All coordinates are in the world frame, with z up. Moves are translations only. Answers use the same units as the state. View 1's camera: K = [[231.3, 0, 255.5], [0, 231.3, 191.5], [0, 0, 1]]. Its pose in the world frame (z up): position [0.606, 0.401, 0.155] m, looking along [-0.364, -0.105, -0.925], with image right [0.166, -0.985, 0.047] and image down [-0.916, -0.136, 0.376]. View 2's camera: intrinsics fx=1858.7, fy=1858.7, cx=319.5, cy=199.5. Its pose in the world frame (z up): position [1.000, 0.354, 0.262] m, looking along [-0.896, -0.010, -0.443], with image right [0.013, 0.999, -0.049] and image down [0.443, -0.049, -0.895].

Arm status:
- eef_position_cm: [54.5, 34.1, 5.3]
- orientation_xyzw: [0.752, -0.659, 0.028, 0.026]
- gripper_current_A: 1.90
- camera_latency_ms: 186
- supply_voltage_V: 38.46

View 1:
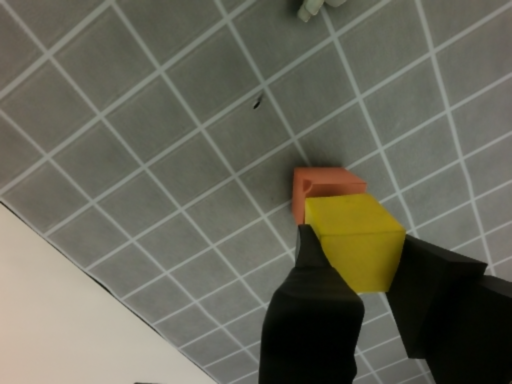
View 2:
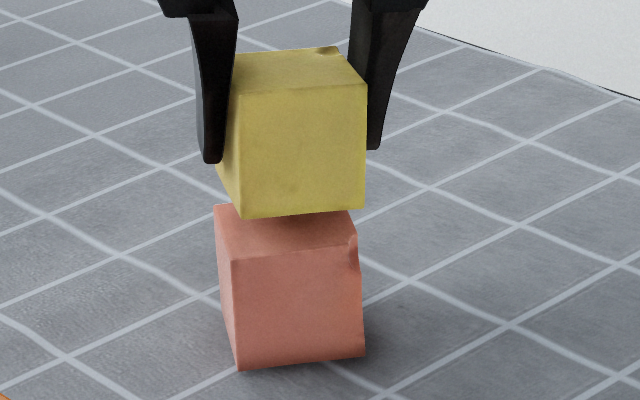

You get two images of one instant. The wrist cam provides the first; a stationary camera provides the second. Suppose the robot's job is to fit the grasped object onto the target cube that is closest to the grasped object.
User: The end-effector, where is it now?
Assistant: [54.5, 34.1, 5.3]

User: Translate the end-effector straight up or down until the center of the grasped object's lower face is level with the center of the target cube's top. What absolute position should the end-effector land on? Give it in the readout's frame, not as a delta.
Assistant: [54.5, 34.1, 4.5]

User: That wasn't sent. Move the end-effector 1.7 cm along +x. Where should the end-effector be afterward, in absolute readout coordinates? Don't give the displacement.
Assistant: [56.2, 34.1, 5.3]
